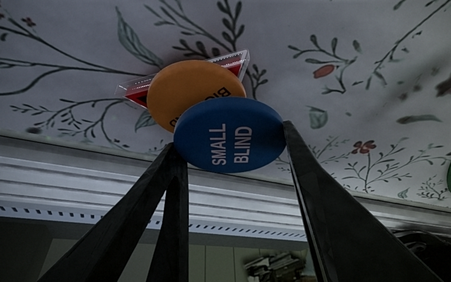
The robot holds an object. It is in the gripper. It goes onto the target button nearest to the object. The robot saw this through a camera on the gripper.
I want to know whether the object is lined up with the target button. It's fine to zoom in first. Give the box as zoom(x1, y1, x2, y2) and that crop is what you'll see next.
zoom(100, 0, 350, 250)
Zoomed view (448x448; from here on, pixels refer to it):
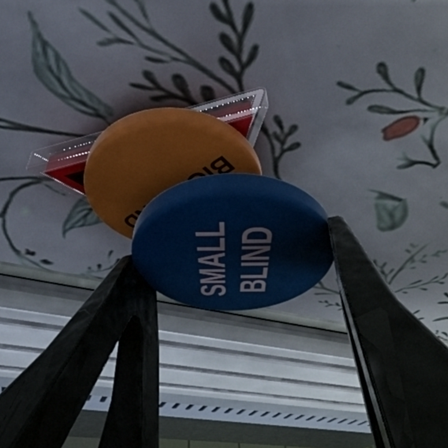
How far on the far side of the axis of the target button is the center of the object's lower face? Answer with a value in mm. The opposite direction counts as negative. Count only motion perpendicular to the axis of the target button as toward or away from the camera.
-1.5
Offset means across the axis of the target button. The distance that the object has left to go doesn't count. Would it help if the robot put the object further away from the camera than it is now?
Yes
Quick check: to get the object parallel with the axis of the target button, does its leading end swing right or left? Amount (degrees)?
Left, 2.0°
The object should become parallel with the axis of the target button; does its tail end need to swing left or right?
Right
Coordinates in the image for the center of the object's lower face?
(232, 244)
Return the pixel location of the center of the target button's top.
(175, 196)
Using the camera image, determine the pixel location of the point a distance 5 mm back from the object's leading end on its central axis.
(233, 260)
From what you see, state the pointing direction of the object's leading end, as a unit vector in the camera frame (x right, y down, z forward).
[0.00, -0.81, 0.59]
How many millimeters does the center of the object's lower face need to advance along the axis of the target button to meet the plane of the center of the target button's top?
18.3 mm
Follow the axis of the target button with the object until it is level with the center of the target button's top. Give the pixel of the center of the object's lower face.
(229, 191)
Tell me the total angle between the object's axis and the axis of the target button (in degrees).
2.1°
